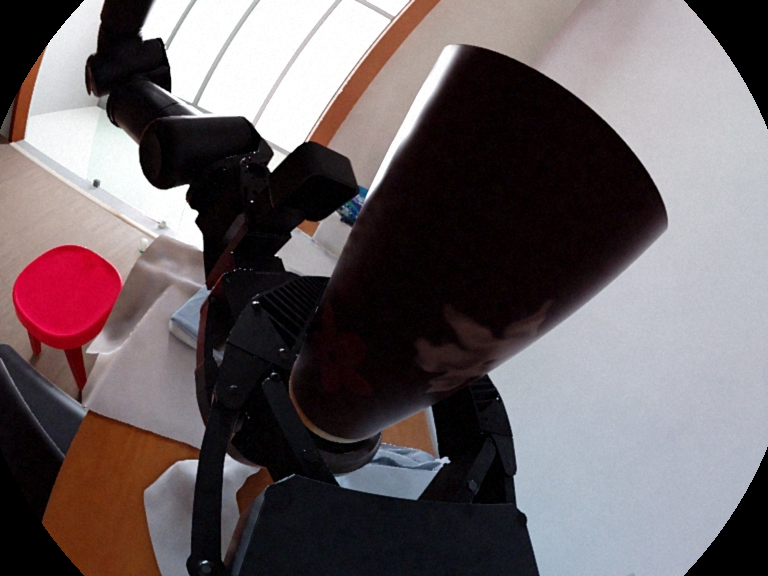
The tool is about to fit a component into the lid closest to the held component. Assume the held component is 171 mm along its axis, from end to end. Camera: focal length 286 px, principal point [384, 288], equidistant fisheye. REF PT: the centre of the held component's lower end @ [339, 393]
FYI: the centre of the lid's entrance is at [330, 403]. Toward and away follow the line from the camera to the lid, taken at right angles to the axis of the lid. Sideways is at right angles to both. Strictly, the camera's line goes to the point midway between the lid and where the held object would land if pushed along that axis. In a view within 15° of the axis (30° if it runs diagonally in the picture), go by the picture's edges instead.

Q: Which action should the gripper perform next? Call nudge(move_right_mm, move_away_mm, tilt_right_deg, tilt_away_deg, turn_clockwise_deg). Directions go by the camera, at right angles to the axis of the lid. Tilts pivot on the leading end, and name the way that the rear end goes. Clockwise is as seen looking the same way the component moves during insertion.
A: nudge(0.4, 0.1, 0, 13, 0)

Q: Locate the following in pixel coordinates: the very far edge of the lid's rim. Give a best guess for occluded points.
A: [354, 378]

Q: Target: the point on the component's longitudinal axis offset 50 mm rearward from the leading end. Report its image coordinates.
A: [376, 353]

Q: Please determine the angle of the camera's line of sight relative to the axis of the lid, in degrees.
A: 42 degrees

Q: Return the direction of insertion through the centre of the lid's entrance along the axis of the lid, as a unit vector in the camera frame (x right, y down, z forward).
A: [-0.56, 0.73, 0.39]

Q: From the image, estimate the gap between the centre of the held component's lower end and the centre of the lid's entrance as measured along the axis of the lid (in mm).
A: 13 mm

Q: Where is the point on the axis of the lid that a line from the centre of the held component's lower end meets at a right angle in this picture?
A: [340, 393]

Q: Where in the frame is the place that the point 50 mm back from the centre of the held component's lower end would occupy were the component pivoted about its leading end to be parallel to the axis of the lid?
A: [385, 342]

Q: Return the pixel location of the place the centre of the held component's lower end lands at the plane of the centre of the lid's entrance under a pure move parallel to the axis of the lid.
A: [330, 403]
